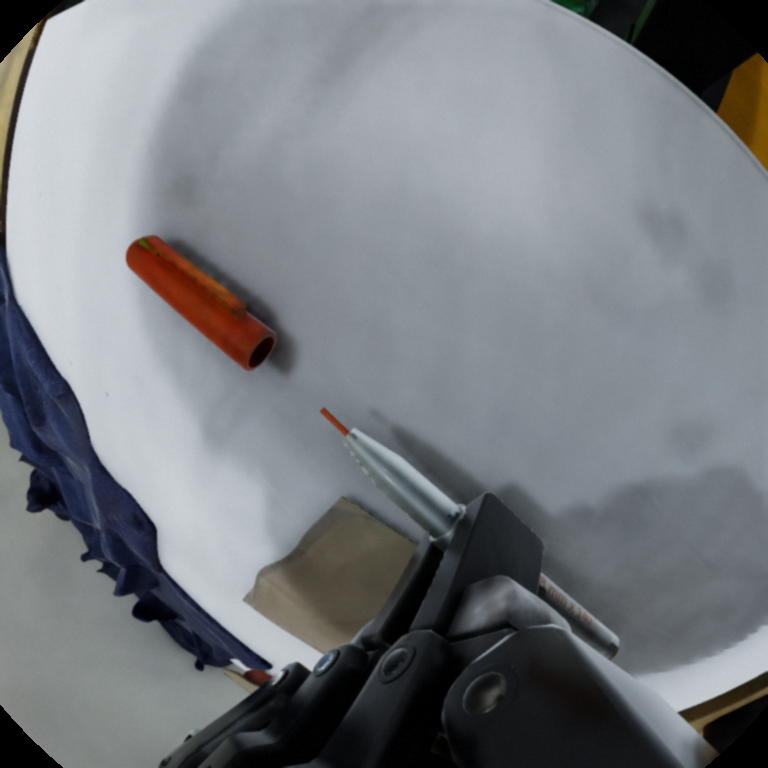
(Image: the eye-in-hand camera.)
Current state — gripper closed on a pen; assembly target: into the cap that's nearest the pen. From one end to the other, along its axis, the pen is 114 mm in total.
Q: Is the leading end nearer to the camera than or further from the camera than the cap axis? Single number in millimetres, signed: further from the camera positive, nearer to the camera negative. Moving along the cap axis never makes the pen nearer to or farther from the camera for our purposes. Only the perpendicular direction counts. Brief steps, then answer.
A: Leading end at [321, 409], cap at [261, 352]
Gap along the axis ≈ 22.7 mm
Pushed straight in, it lands at [247, 352]
Its miss has a component of 11.4 px nearer to the camera
Scale that way ≈ 1.58 px/mm
Offset = 11.4 / 1.58 = 7.2 mm
Answer: -7.2

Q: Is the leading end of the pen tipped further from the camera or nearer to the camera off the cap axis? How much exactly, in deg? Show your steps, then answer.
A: If it were straight, the pen would be seen about 81° from end-on
It's seen about 81° from end-on
Its tail end leans 81 - 81 = 0°
Answer: 0°
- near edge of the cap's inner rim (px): [255, 347]
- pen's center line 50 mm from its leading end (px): [481, 552]
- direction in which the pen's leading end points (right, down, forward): [-0.73, -0.67, 0.07]
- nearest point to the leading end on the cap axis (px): [330, 405]
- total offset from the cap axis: 7.5 mm
